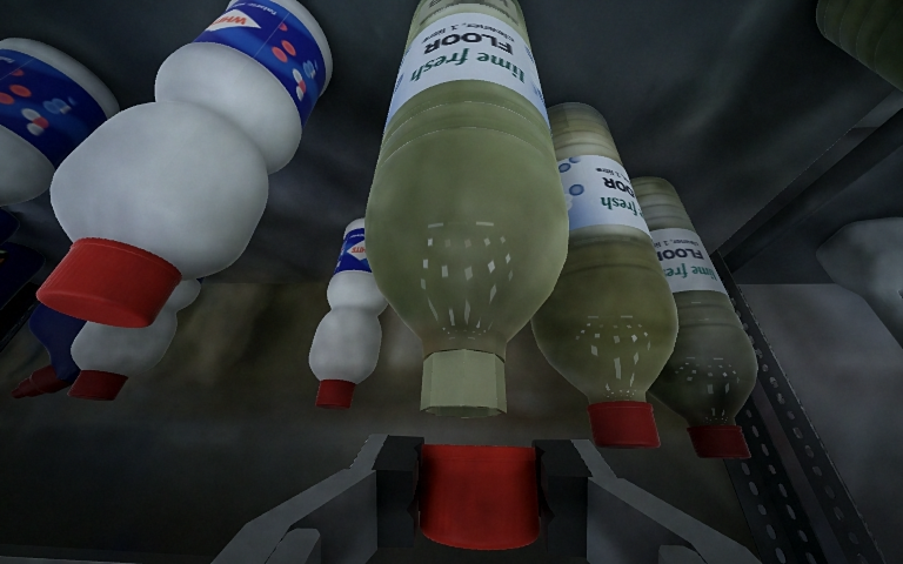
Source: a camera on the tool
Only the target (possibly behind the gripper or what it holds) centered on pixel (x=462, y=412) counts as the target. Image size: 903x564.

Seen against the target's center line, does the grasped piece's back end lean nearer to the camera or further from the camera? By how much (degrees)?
3° further

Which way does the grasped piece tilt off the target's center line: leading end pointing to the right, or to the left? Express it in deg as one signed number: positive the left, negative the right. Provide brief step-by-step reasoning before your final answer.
Leading end at (477, 445)
10 mm back along its center line: (478, 489)
If it were straight, that would be at (478, 489)
The difference has a component of 0.2 px to the right
At about 3.89 px/mm, that's 0.2 / 3.89 = 0.1 mm
Its back end leans asin(0.1 / 10) = 1° that way, so its leading end points to the left
Final answer: 1

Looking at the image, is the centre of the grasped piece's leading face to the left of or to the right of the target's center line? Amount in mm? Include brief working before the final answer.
Leading end at (477, 445), target at (462, 412)
Gap along the axis ≈ 8.6 mm
Pushed straight on, it lands at (477, 411)
Its miss has a component of 14.6 px to the right
Scale that way ≈ 3.43 px/mm
Offset = 14.6 / 3.43 = 4.3 mm
Final answer: 4.3 mm right
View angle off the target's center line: 82°
